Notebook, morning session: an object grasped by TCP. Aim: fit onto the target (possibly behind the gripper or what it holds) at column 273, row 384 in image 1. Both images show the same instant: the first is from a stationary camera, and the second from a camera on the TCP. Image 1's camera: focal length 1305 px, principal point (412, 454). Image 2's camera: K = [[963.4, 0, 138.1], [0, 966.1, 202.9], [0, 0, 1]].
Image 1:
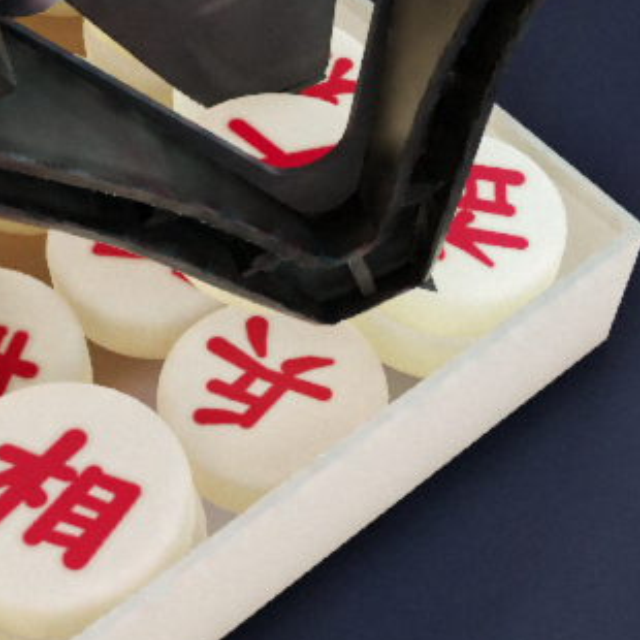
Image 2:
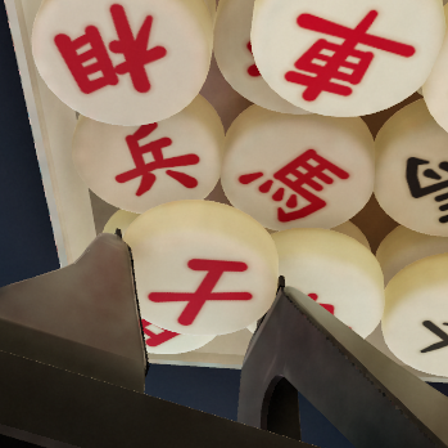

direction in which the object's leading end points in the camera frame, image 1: [-0.10, 0.53, 0.84]
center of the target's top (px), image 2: (144, 164)
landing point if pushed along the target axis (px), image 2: (205, 206)
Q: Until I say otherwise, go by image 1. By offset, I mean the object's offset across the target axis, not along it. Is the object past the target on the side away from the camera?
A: Yes
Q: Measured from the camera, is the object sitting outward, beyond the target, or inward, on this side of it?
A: Outward
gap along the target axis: 10.5 mm
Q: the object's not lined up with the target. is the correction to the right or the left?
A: to the left
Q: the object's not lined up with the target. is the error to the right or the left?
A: to the right
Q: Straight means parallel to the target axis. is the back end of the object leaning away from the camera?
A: yes
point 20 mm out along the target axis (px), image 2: (126, 248)
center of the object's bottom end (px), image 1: (280, 230)
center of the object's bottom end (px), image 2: (199, 249)
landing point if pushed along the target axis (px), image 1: (280, 287)
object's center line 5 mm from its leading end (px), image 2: (197, 272)
